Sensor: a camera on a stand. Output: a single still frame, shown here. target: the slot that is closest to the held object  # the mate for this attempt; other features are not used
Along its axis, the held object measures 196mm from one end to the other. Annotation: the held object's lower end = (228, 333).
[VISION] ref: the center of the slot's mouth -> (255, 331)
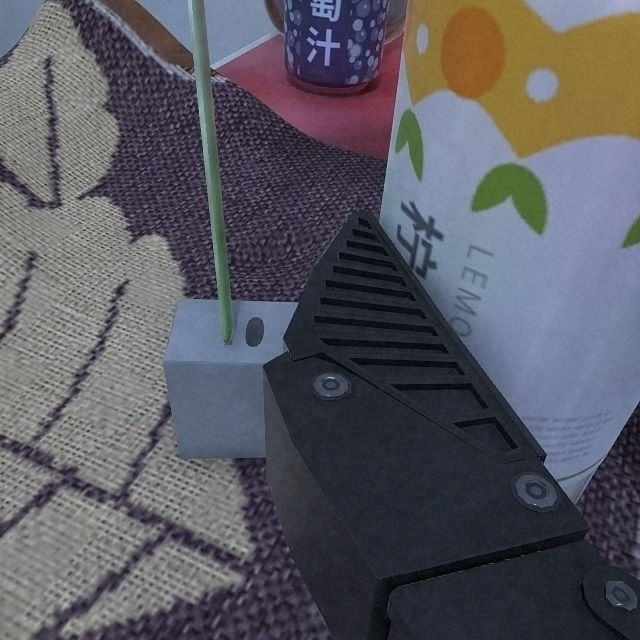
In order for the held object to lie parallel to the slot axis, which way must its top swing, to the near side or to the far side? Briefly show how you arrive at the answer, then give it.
If it were straight, the held object would be seen about 46° from end-on
It's seen about 57° from end-on
Its top leans 57 - 46 = 11° to the far side, so its leading end points to the near side
So: near side

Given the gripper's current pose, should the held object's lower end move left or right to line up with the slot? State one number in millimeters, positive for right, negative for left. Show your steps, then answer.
Leading end at (228, 333), slot at (255, 331)
Gap along the axis ≈ 0.9 mm
Pushed straight in, it lands at (228, 336)
Its miss has a component of 26.4 px left
Scale that way ≈ 4.03 px/mm
Offset = 26.4 / 4.03 = 6.6 mm
So: +6.6

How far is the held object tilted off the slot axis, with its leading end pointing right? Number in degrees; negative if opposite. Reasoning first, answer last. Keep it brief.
Leading end at (228, 333)
50 mm back along its center line: (208, 126)
If it were straight, that would be at (216, 143)
The difference has a component of 8.3 px left
At about 5.17 px/mm, that's 8.3 / 5.17 = 1.6 mm
Its top leans asin(1.6 / 50) = 2° that way, so its leading end points right
So: +2

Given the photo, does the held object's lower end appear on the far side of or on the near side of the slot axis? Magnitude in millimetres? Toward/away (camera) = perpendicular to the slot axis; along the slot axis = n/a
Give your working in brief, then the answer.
Leading end at (228, 333), slot at (255, 331)
Gap along the axis ≈ 0.9 mm
Pushed straight in, it lands at (228, 336)
Its miss has a component of 3.4 px to the near side
Scale that way ≈ 2.77 px/mm
Offset = 3.4 / 2.77 = 1.2 mm
So: near side, 1.2 mm

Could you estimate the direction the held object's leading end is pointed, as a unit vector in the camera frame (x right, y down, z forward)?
[0.00, 0.85, 0.52]
